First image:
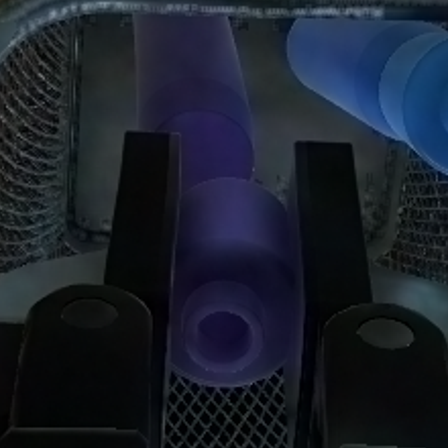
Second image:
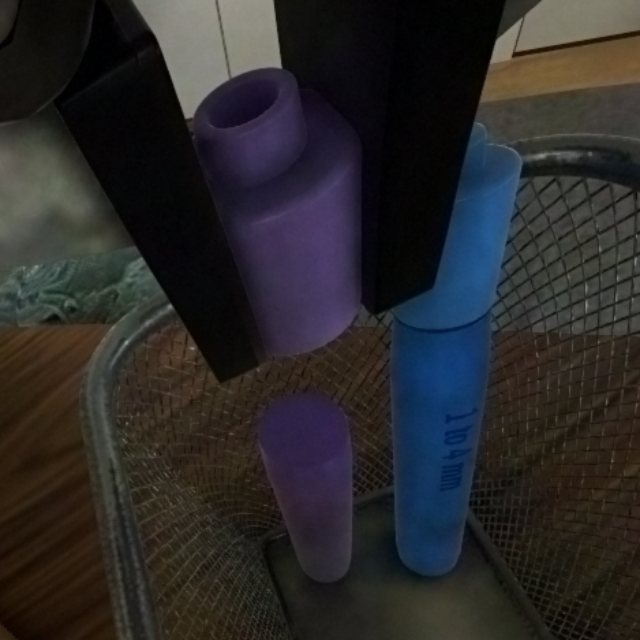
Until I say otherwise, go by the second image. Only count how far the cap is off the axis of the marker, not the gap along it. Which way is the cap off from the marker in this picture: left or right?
right
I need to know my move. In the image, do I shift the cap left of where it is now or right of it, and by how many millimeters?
Left of it, 1 mm
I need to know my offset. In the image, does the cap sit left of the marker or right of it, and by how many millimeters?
Right of it, 1 mm
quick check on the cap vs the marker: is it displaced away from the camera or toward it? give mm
away from the camera, 2 mm
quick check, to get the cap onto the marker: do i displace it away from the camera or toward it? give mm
toward the camera, 2 mm
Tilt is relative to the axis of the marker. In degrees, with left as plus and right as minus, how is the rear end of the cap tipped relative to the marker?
+5°
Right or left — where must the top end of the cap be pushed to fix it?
It must be pushed to the right.
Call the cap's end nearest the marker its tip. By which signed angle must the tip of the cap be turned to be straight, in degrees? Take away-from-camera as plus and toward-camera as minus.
-3°
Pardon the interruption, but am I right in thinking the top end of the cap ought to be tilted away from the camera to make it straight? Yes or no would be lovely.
Yes
